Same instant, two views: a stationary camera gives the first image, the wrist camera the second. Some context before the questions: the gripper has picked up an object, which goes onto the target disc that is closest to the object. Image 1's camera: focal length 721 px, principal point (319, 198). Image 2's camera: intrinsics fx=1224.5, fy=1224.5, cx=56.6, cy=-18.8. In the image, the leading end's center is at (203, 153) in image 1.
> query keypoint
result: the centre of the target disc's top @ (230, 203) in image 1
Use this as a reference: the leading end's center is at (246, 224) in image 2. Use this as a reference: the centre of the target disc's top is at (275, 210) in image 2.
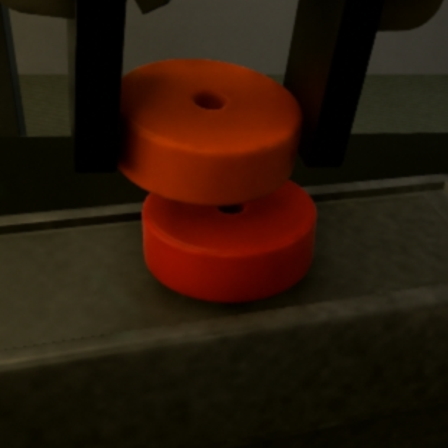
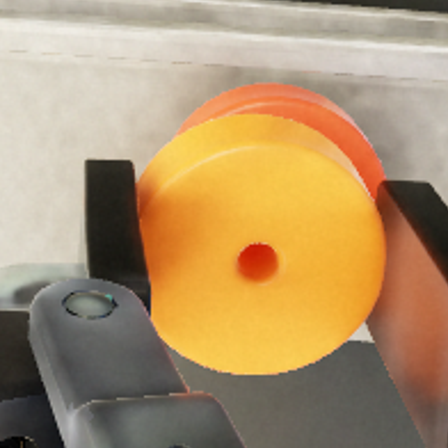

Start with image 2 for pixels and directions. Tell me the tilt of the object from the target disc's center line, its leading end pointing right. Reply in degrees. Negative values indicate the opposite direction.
-2.4
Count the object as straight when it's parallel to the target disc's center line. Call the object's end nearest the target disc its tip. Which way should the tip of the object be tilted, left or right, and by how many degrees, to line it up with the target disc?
Right, 2.4 degrees
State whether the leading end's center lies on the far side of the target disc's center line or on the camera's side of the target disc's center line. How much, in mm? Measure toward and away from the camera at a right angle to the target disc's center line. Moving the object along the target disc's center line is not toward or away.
camera's side, 2 mm
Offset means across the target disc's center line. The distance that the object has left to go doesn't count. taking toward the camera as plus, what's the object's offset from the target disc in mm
+2 mm
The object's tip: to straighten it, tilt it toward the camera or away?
Away, by 8.2°.
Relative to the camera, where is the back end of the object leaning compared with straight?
Away from the camera
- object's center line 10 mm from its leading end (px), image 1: (209, 107)
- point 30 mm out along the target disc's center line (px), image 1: (232, 57)
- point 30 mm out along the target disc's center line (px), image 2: (296, 286)
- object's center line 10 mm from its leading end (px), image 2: (257, 258)
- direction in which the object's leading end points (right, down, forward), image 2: [0.01, -0.26, 0.97]
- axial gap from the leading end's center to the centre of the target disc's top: 11 mm
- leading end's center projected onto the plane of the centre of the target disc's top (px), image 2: (242, 200)
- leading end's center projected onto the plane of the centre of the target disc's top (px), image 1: (204, 203)
